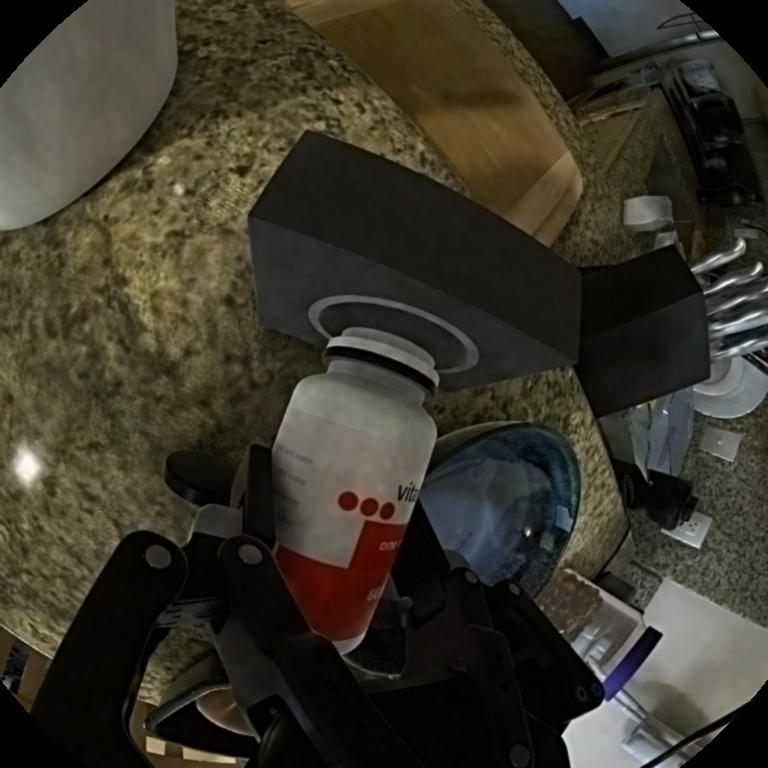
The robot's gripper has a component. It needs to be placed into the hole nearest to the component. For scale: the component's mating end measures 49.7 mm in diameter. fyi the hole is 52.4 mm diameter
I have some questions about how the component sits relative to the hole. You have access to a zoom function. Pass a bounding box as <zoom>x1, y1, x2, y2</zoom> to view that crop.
<zoom>230, 220, 670, 660</zoom>
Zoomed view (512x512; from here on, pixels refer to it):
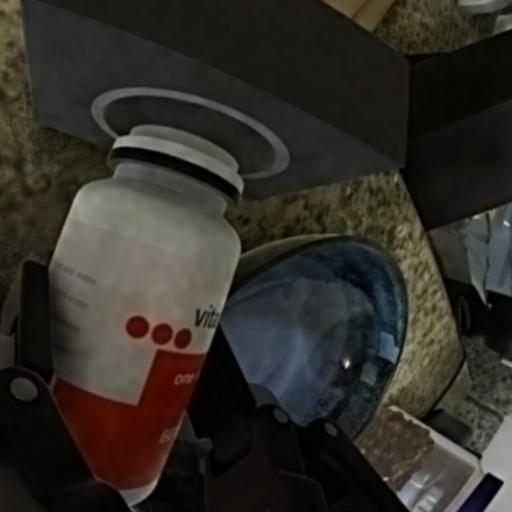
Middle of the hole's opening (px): (188, 141)
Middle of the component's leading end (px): (183, 151)
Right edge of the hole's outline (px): (272, 166)
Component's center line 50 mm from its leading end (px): (127, 312)
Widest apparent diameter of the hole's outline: 180 px
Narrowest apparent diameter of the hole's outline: 63 px
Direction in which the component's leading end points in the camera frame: [0.32, -0.93, 0.20]
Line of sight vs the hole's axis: 70°
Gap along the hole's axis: 2.2 mm
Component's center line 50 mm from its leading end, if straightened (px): (136, 315)
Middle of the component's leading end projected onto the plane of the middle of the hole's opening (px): (185, 144)

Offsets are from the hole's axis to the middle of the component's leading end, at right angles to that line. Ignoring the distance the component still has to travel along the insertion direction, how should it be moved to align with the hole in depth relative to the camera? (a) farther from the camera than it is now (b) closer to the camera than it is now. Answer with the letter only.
b

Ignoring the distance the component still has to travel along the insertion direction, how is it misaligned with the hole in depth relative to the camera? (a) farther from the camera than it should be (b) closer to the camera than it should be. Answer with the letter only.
a

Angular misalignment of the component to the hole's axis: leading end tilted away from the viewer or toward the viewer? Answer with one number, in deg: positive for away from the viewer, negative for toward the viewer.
-1

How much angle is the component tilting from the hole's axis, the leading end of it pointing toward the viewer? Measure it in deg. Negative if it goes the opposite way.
1

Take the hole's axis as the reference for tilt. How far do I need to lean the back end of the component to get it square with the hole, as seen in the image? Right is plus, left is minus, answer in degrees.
3°

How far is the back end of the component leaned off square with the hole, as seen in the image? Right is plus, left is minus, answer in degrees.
-3°
